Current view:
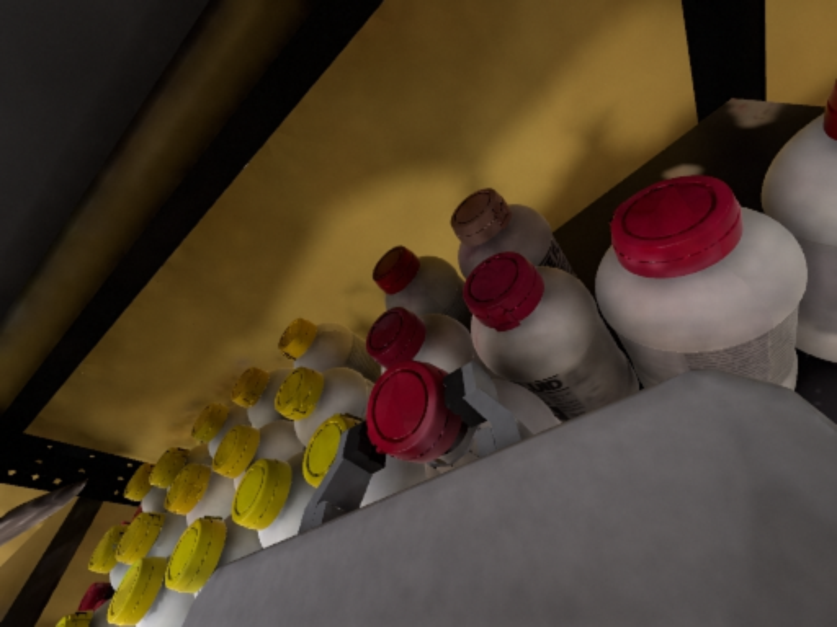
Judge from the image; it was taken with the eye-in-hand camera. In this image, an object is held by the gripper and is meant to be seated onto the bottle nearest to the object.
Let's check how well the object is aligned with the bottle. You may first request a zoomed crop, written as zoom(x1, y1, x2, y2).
zoom(370, 320, 540, 490)
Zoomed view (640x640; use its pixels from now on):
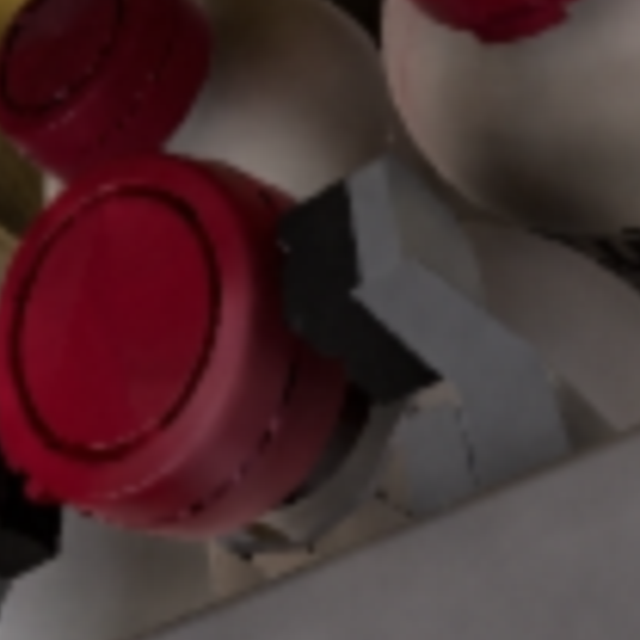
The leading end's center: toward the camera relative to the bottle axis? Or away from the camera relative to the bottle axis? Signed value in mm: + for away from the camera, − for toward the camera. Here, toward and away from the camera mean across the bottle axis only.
7
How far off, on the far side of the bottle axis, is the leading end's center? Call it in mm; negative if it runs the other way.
7
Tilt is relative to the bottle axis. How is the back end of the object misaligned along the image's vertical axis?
Tilted down
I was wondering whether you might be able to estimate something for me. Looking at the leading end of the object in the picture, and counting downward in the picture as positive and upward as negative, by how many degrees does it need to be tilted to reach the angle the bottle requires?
+7°
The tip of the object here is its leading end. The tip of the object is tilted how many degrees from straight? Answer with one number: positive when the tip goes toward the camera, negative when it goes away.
-7°
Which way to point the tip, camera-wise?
Toward the camera.
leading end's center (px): [196, 352]
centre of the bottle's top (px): [272, 380]
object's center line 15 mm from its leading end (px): [120, 328]
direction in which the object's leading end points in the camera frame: [0.60, 0.41, 0.68]
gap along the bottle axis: 7 mm
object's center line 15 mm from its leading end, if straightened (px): [118, 307]
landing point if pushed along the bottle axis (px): [231, 372]
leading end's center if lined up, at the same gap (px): [238, 360]
